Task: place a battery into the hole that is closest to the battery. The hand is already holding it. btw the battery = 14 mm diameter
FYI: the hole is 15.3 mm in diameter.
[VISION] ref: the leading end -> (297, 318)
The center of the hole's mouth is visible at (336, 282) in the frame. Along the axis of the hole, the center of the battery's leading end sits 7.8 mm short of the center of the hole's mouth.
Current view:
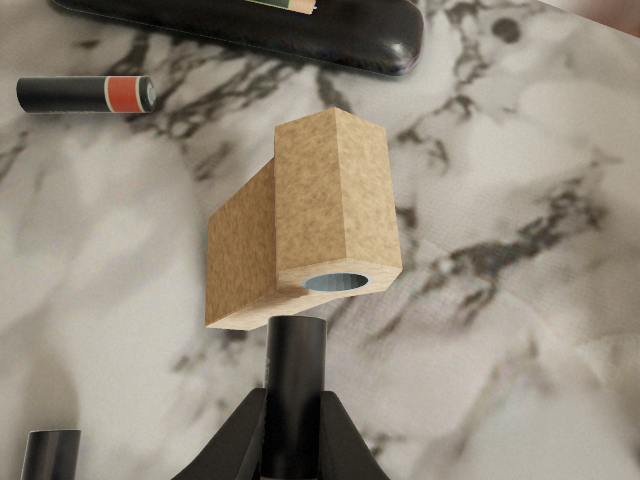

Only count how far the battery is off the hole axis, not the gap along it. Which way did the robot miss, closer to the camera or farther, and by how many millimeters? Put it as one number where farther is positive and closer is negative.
+1.6 mm

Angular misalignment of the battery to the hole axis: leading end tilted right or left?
right

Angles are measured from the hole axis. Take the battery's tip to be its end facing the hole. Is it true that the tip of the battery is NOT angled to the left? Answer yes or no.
yes

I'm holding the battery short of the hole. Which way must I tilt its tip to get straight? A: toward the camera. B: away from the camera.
B

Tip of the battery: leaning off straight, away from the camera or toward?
Toward

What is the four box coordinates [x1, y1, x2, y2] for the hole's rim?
[304, 273, 368, 291]

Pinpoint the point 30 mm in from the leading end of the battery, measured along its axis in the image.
(290, 456)

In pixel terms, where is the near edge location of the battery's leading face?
(295, 314)

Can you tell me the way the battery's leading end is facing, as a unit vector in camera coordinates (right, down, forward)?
[0.04, -0.96, 0.28]

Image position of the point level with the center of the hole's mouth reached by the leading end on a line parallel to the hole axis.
(296, 286)

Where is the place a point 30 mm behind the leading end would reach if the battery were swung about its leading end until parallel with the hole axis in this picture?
(302, 457)

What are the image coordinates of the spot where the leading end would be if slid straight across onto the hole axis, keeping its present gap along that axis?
(338, 314)
